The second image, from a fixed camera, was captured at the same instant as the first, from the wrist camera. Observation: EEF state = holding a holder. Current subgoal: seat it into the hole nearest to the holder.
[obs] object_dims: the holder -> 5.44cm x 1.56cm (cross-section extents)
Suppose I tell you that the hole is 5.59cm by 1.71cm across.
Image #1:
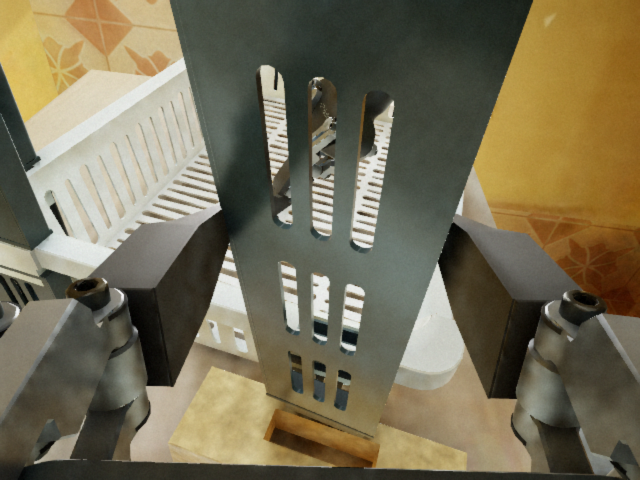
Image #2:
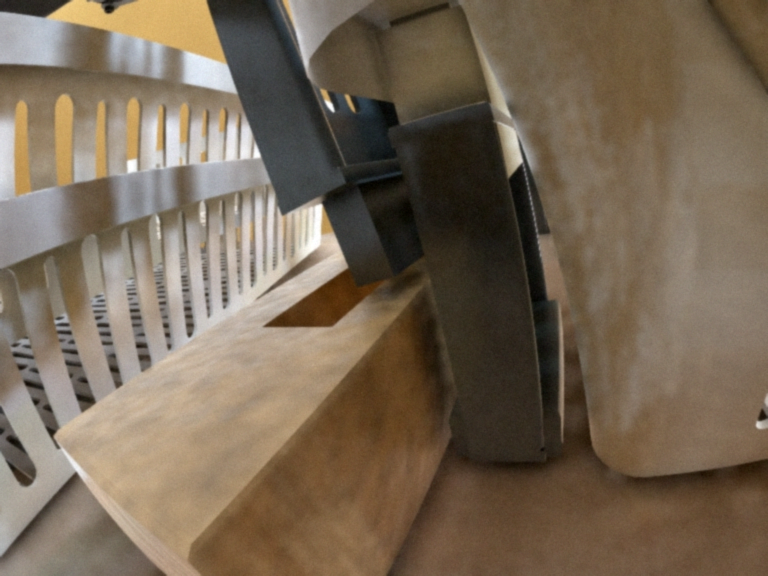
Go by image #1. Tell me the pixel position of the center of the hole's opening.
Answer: [322, 442]

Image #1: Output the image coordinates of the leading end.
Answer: [323, 413]

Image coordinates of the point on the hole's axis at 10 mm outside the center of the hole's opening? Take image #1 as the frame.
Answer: [324, 432]

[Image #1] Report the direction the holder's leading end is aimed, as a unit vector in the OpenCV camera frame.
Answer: [-0.01, 0.63, 0.78]

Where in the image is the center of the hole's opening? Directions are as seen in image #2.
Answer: [362, 274]

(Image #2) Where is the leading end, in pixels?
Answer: [416, 253]

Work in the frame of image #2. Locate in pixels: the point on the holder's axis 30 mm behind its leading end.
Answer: [367, 133]

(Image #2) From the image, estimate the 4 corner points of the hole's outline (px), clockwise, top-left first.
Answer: [261, 327], [379, 246], [430, 240], [332, 326]

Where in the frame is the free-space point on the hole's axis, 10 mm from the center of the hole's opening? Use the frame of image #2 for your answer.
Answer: [352, 234]

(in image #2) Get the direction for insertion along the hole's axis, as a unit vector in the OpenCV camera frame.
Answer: [0.22, 0.93, 0.30]

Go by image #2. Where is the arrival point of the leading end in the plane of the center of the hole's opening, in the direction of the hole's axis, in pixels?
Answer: [418, 265]

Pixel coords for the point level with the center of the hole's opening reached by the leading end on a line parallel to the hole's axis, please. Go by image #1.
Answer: [323, 415]

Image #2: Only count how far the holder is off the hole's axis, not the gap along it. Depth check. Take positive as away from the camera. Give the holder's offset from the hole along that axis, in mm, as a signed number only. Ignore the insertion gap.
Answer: -3

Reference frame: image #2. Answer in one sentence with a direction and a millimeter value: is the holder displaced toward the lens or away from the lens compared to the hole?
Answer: It is displaced 3 mm toward the lens.

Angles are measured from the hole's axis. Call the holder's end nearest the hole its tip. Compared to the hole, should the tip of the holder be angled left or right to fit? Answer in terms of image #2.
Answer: Left.

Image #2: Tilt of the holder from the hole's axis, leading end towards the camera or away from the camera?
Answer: Towards

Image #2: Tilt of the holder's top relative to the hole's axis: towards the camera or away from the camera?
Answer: Away

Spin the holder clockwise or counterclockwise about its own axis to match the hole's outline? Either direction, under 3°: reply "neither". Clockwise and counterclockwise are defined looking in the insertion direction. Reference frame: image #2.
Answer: Counterclockwise
